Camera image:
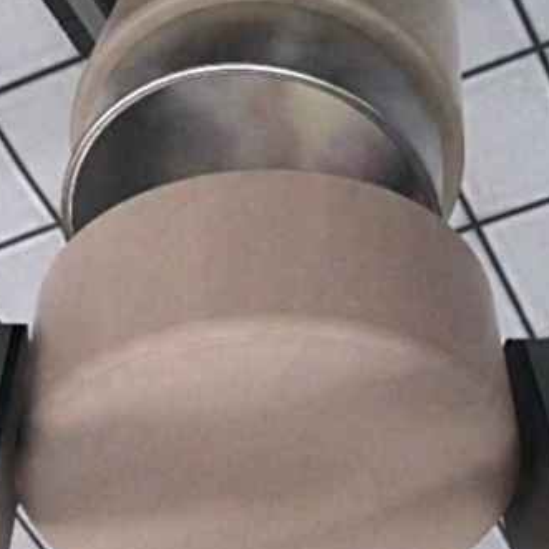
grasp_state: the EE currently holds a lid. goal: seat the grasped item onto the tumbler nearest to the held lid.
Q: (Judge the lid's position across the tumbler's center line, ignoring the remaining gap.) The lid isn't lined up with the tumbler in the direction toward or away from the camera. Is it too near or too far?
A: Too far
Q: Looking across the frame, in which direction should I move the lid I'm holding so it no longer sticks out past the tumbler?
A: To the left.
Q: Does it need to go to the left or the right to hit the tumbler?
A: left
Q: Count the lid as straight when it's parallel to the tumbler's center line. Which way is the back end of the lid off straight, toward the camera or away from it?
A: Away from the camera, by 11°.
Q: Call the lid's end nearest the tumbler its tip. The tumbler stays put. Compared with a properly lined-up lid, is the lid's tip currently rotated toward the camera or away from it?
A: The tip is rotated 11° toward the camera.
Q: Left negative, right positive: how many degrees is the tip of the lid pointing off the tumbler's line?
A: -9°
